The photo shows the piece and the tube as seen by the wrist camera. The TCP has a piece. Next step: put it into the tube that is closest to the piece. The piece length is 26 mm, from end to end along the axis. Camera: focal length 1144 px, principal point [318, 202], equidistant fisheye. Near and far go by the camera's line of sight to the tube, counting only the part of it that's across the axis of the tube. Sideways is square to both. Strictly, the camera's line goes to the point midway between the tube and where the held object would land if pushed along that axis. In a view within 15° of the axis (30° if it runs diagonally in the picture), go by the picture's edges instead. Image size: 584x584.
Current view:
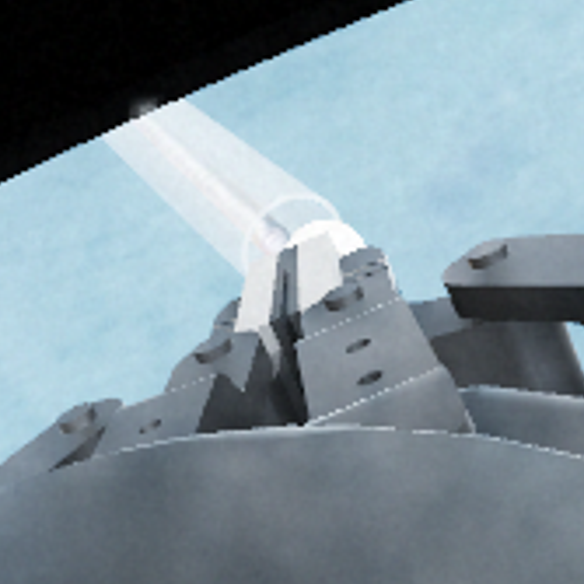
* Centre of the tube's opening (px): [294, 247]
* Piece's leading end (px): [325, 258]
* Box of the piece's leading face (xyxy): [283, 218, 367, 297]
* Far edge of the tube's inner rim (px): [326, 272]
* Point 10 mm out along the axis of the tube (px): [318, 266]
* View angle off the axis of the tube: 34 deg
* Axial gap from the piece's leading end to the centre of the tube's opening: 5.8 mm
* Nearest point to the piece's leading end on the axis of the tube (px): [308, 258]
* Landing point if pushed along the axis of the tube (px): [311, 247]
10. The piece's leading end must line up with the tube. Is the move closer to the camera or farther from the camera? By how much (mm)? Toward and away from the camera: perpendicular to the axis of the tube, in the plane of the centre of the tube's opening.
3.1 mm closer
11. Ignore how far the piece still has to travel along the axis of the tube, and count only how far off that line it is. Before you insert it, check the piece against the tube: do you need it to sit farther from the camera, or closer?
Closer
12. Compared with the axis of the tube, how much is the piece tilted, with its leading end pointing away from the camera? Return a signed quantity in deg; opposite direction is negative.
23
